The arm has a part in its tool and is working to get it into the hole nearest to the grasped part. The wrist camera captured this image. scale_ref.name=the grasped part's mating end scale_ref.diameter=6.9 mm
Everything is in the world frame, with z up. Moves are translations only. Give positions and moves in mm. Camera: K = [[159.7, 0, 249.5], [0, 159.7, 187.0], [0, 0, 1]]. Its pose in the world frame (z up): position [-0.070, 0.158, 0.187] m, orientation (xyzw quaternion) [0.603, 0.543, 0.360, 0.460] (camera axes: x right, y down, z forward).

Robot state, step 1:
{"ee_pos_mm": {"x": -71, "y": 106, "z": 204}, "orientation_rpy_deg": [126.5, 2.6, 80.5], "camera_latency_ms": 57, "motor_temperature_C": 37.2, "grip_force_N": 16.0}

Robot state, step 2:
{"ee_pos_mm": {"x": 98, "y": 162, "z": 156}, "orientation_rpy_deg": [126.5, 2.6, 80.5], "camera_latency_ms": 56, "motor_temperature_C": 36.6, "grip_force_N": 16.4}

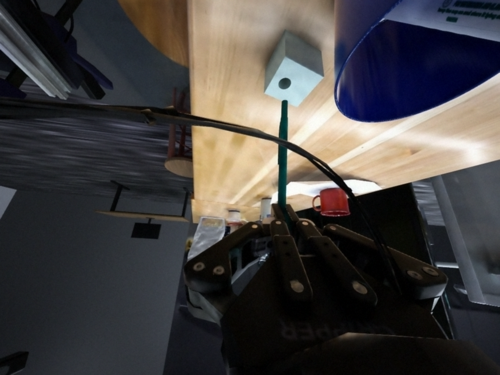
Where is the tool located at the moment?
{"x": 98, "y": 162, "z": 156}

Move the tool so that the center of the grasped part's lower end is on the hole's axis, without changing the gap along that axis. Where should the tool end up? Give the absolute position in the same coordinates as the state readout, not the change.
{"x": 96, "y": 162, "z": 156}
